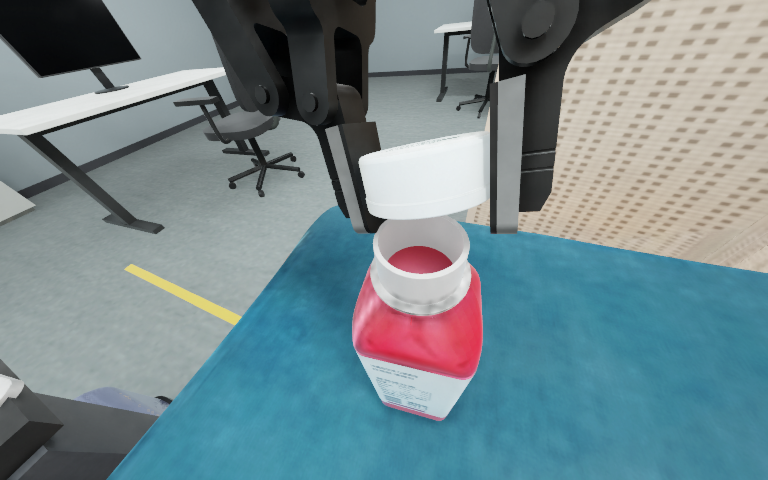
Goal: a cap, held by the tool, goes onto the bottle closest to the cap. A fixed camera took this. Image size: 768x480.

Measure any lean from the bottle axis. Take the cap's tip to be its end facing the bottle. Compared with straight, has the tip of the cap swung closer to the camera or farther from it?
closer

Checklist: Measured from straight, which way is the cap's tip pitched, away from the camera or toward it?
The tip is pitched 20.4° toward the camera.

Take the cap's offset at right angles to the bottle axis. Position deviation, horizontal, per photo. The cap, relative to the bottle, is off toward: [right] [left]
Right

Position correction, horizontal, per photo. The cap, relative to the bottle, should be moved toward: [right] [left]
Left

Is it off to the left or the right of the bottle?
right

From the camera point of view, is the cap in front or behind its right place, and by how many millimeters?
Behind, 7 mm

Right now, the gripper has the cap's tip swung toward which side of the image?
Right

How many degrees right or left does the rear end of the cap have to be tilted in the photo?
9.0° right.

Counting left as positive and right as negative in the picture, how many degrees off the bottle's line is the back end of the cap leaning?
9.0°
